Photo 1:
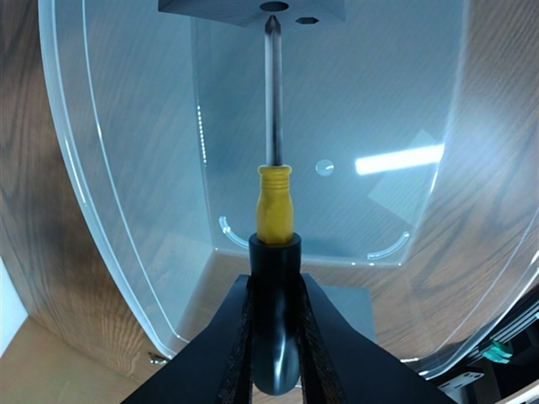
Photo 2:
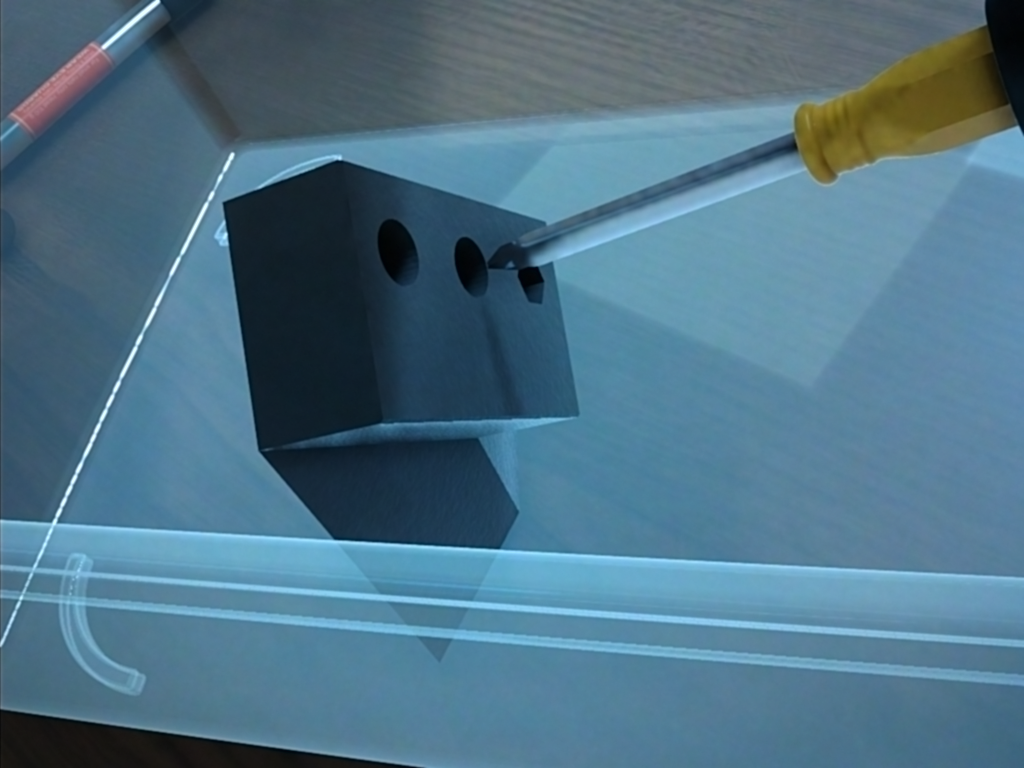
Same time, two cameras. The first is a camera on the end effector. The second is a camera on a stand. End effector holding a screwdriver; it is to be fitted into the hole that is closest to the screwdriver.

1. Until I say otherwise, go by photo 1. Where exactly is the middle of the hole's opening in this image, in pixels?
(274, 6)
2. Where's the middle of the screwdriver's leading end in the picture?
(272, 15)
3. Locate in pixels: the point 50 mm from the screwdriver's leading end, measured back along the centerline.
(274, 171)
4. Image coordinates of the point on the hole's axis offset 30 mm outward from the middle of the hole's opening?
(277, 96)
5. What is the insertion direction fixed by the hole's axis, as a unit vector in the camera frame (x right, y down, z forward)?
[-0.03, -0.95, -0.32]
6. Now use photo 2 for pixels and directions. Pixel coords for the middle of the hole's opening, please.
(471, 267)
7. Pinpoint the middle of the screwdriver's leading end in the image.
(489, 265)
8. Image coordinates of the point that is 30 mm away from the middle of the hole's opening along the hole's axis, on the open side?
(662, 211)
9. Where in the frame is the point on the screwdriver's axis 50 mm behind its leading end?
(821, 142)
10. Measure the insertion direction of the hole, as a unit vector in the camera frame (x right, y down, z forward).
[-0.86, 0.20, 0.47]
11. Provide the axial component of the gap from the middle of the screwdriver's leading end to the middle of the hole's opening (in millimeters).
3.0 mm
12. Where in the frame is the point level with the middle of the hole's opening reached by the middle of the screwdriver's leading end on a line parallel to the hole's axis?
(471, 270)
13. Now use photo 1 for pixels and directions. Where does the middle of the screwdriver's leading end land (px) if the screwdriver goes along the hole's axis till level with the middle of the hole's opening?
(272, 7)
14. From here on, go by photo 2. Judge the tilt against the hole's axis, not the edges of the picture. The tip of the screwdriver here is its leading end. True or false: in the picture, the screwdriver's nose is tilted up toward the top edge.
False
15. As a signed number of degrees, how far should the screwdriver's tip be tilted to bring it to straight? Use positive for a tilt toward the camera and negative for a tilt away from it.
+4°
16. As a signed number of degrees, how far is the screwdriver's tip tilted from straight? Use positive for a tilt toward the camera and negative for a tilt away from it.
-4°
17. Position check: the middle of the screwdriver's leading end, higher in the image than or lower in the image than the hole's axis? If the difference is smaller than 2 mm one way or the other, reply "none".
none
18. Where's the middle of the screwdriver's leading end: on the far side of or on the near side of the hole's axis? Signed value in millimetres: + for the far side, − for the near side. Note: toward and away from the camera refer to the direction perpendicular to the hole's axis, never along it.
-0.3
